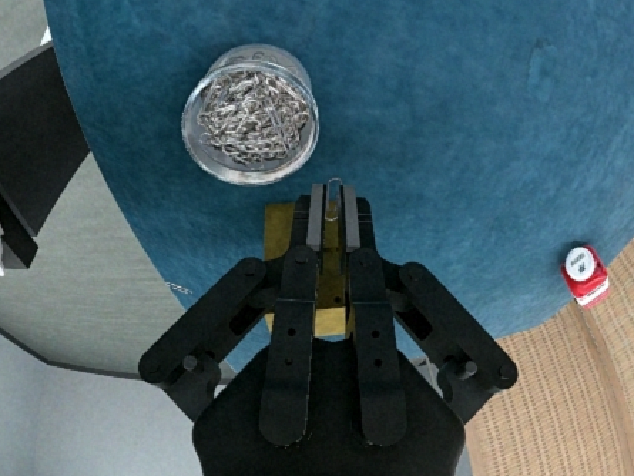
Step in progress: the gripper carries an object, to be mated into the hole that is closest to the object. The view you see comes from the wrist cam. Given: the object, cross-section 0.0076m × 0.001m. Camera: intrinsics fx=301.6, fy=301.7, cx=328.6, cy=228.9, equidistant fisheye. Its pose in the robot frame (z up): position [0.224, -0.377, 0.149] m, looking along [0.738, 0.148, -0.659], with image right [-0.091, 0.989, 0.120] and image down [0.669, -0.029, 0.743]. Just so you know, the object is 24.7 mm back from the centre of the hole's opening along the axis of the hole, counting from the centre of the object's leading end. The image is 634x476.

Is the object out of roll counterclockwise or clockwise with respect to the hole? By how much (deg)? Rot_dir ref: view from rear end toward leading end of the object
Can't tell exactly from this view: probably between 6.0 deg clockwise and 27.0 deg counterclockwise. A closer look or another angle would help.

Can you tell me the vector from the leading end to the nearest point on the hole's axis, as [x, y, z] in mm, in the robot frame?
[0.0, 0.1, 0.3]

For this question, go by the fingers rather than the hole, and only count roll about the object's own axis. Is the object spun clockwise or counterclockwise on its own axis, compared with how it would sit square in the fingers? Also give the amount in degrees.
Unclear from this view: probably between 11.0 deg clockwise and 21.0 deg counterclockwise. I'd look again from closer, or from another side.

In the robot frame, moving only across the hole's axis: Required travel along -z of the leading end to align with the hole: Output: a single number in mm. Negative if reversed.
-0.3

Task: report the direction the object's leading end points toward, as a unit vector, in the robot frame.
[1.00, 0.05, -0.03]

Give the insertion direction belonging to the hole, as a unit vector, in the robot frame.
[1.00, 0.05, 0.00]

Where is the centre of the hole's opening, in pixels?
(329, 249)

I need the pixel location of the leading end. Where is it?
(331, 220)

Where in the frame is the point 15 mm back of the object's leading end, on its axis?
(332, 199)

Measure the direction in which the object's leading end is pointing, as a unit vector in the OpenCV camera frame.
[-0.04, 0.65, 0.76]

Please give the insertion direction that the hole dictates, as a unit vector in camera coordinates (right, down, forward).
[-0.04, 0.67, 0.74]

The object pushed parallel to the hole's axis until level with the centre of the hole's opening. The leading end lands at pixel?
(329, 249)

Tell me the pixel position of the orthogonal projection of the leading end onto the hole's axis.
(331, 220)
